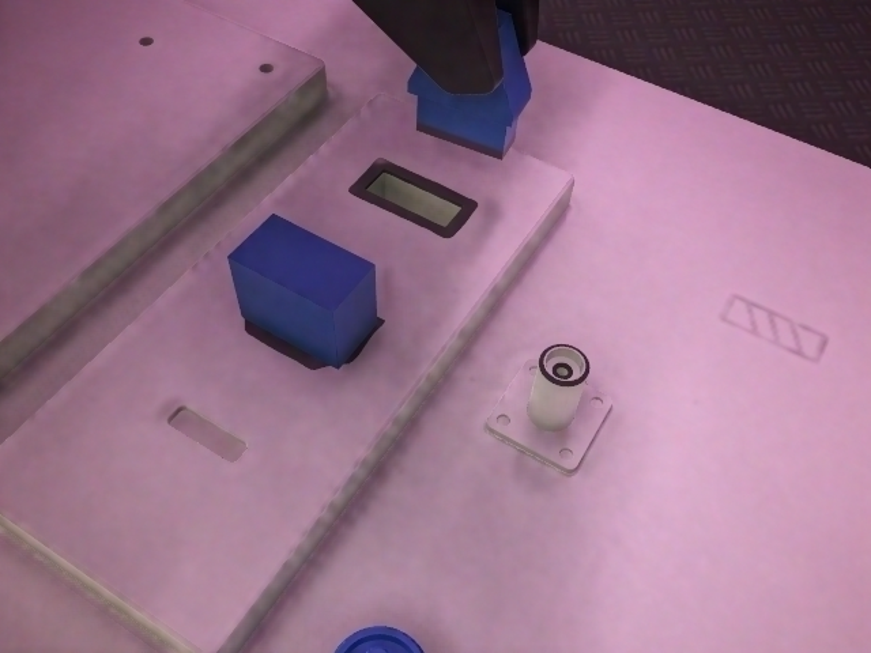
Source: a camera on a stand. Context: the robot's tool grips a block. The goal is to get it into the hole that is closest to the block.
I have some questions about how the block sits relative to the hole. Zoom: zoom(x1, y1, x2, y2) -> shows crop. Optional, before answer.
zoom(320, 0, 680, 360)
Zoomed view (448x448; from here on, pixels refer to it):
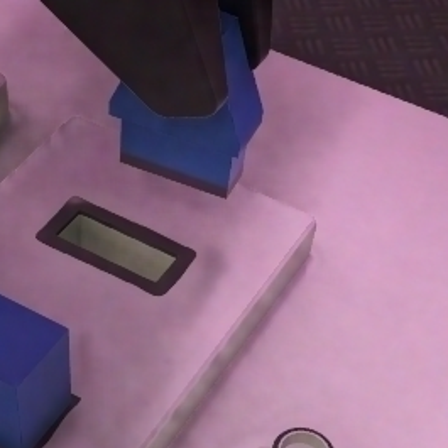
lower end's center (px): (180, 168)
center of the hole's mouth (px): (116, 245)
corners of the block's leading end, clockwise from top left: (137, 138), (242, 174), (226, 199), (119, 162)
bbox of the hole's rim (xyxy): [53, 208, 179, 283]
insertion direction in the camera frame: [-0.05, 0.60, 0.80]
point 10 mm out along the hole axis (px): (118, 198)
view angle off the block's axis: 50°
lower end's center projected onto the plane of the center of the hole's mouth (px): (175, 222)
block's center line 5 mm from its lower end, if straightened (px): (183, 142)

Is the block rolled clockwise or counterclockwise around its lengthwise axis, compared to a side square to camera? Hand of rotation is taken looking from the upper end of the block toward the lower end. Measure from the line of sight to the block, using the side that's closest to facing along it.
clockwise

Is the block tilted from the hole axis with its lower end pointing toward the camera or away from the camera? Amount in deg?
0°

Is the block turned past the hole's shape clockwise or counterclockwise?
counterclockwise

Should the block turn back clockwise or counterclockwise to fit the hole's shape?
clockwise

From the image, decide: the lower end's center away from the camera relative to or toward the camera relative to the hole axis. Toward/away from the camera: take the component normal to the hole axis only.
away

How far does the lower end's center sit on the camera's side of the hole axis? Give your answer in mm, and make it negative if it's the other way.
-6.2

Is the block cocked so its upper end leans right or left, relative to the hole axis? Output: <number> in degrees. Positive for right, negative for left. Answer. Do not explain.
0

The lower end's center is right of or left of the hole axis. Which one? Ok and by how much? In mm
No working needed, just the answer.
right, 9.5 mm

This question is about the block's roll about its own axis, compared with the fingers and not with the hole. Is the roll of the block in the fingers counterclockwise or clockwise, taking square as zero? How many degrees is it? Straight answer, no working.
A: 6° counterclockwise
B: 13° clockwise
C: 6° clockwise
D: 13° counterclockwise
A
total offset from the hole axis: 11.3 mm
